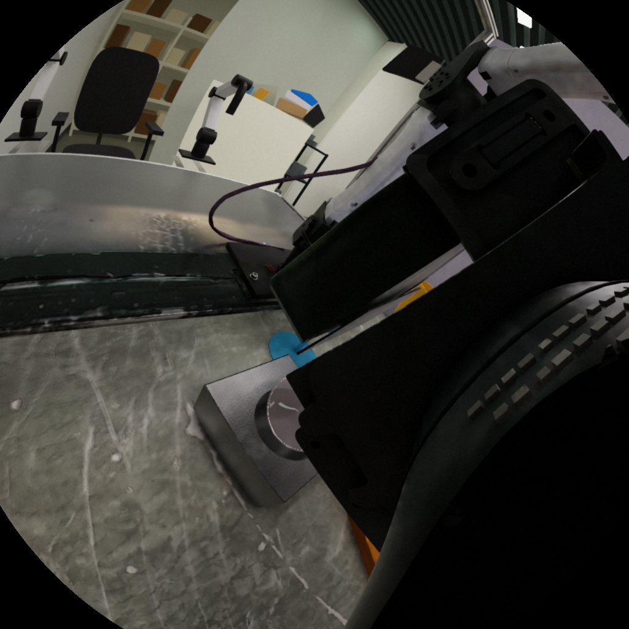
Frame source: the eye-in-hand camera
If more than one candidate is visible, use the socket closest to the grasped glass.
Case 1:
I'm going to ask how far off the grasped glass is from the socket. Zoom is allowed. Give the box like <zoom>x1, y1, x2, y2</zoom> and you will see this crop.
<zoom>240, 340, 390, 490</zoom>
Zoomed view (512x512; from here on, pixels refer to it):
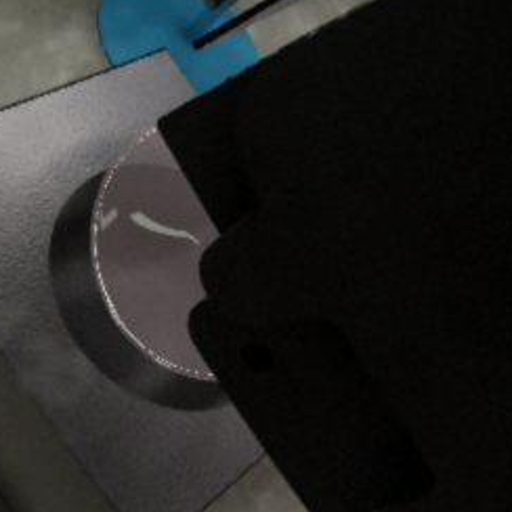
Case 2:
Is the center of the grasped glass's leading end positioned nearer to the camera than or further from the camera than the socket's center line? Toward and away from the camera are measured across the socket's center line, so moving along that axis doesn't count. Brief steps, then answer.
Leading end at [220, 244], socket at [176, 281]
Gap along the axis ≈ 17.1 mm
Pushed straight in, it lands at [186, 270]
Its miss has a component of 14.7 px further from the camera
Scale that way ≈ 3.03 px/mm
Offset = 14.7 / 3.03 = 4.9 mm
=> further
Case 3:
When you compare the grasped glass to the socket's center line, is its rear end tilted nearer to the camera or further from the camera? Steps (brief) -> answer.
Leading end at [220, 244]
10 mm back along its center line: [240, 240]
If it were straight, that would be at [242, 227]
The difference has a component of 8.1 px nearer to the camera
At about 3.09 px/mm, that's 8.1 / 3.09 = 2.6 mm
Its rear end leans asin(2.6 / 10) = 15° that way, so its leading end points further from the camera
=> nearer
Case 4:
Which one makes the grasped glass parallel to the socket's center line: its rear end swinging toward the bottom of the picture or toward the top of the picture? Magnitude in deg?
13° up
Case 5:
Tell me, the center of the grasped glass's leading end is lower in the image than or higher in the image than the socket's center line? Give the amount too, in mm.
0.8 mm higher
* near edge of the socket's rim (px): [81, 350]
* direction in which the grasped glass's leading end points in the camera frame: [-0.50, 0.41, 0.76]
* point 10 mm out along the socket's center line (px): [195, 267]
